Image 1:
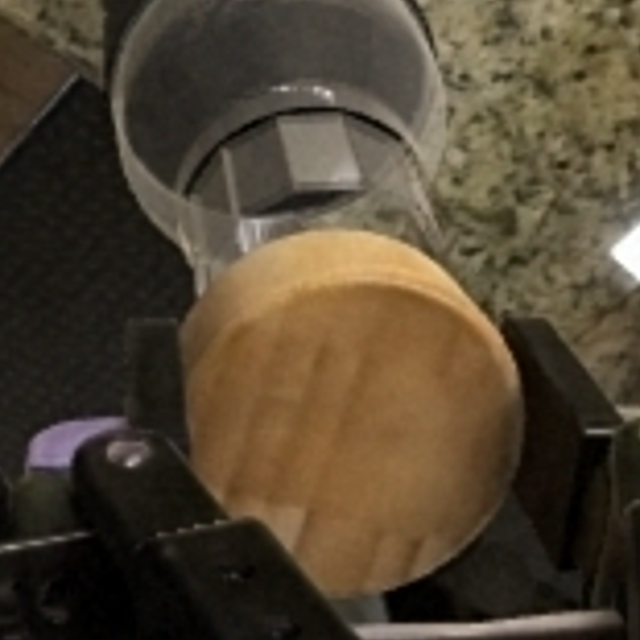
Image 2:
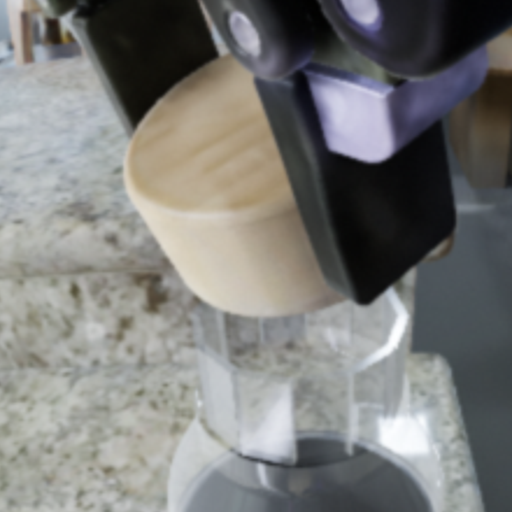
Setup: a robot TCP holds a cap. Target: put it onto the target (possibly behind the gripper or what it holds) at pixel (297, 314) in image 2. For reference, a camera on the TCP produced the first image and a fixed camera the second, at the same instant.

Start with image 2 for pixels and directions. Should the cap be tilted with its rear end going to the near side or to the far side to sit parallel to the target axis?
far side
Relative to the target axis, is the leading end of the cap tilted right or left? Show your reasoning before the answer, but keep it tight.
Leading end at [304, 209]
20 mm back along its center line: [265, 122]
If it were straight, that would be at [300, 102]
The difference has a component of 35.2 px left
At about 6.17 px/mm, that's 35.2 / 6.17 = 5.7 mm
Its rear end leans asin(5.7 / 20) = 17° that way, so its leading end points right
Final answer: right
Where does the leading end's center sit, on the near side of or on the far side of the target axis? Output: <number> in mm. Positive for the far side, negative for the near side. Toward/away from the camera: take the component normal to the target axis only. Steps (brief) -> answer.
Image 2: leading end at [304, 209], target at [297, 314]
Image 1: leading end at [328, 384], target at [322, 283]
Let g be the gap along the axis, d the offset away from image 2's camera, and s the offset to the right in image 2
s ≈ 2.1 mm
In image 2 it looks 18.6 mm out along the axis: 0.83 g + 0.56 d - 0.01 s = 18.6
In image 1 it looks -2.8 mm across the axis (right is positive): 0.59 d - 0.81 s = -2.8
Solving: g = 23.7 mm, d = -1.9 mm
Final answer: -1.9
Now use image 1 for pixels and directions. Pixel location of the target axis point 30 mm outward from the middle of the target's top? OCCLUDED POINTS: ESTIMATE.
[353, 409]
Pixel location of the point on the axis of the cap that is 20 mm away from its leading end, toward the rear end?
[351, 438]
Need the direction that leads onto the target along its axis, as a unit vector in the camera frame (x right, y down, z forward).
[-0.05, -0.61, 0.79]
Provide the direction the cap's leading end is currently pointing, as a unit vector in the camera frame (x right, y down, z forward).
[-0.03, -0.26, 0.96]
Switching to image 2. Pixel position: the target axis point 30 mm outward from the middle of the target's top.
[291, 174]
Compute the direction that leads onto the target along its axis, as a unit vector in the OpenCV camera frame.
[0.05, 0.78, 0.63]
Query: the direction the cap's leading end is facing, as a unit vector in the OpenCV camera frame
[0.33, 0.55, 0.76]
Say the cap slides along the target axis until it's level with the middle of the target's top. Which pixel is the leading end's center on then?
[308, 319]
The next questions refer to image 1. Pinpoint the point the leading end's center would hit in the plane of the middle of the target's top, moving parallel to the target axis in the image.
[306, 285]
